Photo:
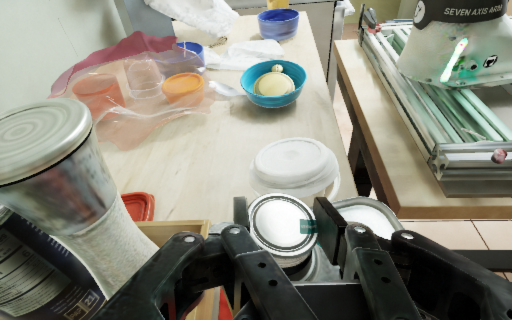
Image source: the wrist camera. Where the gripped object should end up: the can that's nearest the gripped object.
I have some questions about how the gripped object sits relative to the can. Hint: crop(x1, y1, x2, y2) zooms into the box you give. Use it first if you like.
crop(220, 200, 340, 320)
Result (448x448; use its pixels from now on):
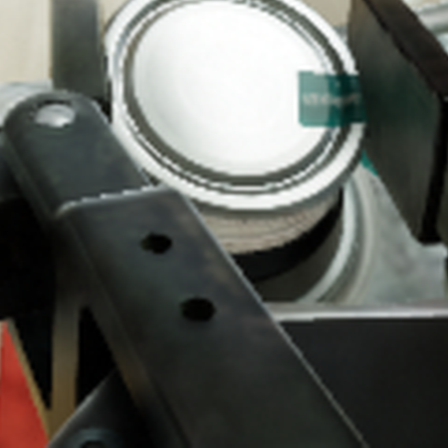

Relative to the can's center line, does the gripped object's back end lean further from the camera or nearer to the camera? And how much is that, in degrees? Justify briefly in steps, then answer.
Leading end at [215, 126]
10 mm back along its center line: [228, 92]
If it were straight, that would be at [214, 90]
The difference has a component of 0.9 px nearer to the camera
At about 5.55 px/mm, that's 0.9 / 5.55 = 0.2 mm
Its back end leans asin(0.2 / 10) = 1° that way, so its leading end points further from the camera
Answer: Nearer, 1 deg

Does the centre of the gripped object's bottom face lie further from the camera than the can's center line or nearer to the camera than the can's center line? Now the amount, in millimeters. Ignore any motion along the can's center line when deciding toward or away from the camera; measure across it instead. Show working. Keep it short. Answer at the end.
Leading end at [215, 126], can at [227, 171]
Gap along the axis ≈ 9.5 mm
Pushed straight on, it lands at [217, 158]
Its miss has a component of 13.3 px further from the camera
Scale that way ≈ 5.46 px/mm
Offset = 13.3 / 5.46 = 2.4 mm
Answer: Further, 2.4 mm

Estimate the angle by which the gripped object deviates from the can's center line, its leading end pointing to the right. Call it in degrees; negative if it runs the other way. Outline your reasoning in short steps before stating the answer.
Leading end at [215, 126]
10 mm back along its center line: [228, 92]
If it were straight, that would be at [214, 90]
The difference has a component of 14.0 px to the right
At about 6.53 px/mm, that's 14.0 / 6.53 = 2.1 mm
Its back end leans asin(2.1 / 10) = 12° that way, so its leading end points to the left
Answer: -12
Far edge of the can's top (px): [223, 72]
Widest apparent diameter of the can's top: 236 px
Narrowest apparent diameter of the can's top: 211 px
